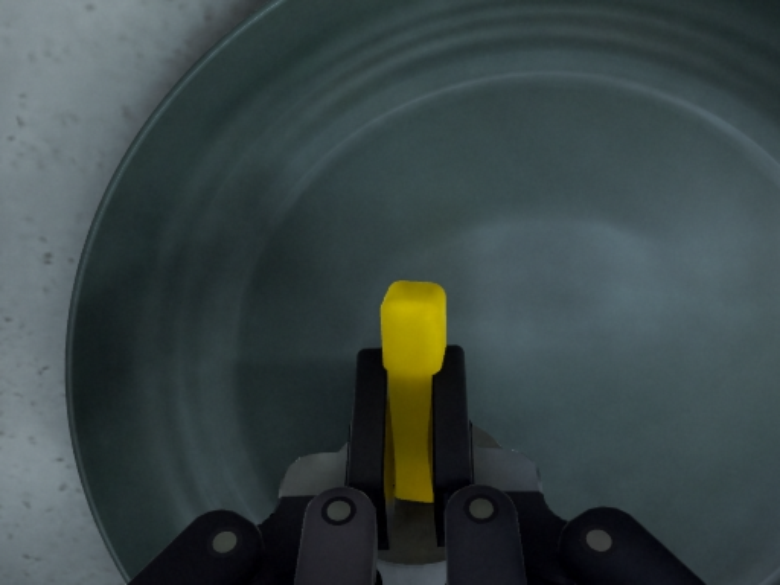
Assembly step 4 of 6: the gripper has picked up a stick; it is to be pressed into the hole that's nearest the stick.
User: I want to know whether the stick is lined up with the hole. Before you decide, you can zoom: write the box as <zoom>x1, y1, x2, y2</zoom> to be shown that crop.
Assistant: <zoom>220, 275, 530, 585</zoom>
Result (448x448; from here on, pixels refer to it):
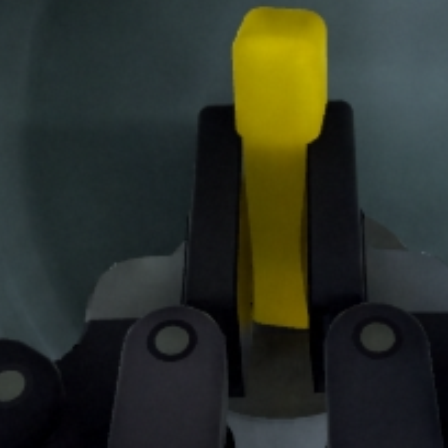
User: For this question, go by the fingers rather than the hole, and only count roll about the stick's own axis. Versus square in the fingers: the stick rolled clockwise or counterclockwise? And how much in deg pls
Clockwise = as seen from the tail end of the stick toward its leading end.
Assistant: Clockwise, 10°
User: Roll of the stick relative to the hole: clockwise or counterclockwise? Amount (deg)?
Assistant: Clockwise, 9°
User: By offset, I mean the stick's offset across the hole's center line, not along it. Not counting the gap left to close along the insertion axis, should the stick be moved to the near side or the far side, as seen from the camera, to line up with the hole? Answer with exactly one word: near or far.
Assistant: far
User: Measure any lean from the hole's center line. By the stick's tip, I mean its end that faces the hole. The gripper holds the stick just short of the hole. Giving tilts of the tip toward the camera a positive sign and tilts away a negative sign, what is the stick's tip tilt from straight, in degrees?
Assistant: +6°
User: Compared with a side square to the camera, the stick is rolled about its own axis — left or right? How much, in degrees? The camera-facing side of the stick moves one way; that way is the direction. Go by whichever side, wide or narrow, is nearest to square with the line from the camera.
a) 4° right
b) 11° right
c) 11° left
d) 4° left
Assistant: c
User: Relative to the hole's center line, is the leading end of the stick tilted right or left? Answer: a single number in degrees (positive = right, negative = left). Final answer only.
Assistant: -4
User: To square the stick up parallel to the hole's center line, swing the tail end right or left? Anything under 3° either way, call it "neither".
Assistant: Left
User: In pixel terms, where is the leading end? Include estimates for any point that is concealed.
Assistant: [287, 306]
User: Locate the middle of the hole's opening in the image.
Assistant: [286, 298]
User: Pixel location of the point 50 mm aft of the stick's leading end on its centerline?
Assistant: [279, 40]
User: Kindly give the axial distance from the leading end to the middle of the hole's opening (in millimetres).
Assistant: 2.4 mm
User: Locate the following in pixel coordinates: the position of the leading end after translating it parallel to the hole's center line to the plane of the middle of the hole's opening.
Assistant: [288, 316]
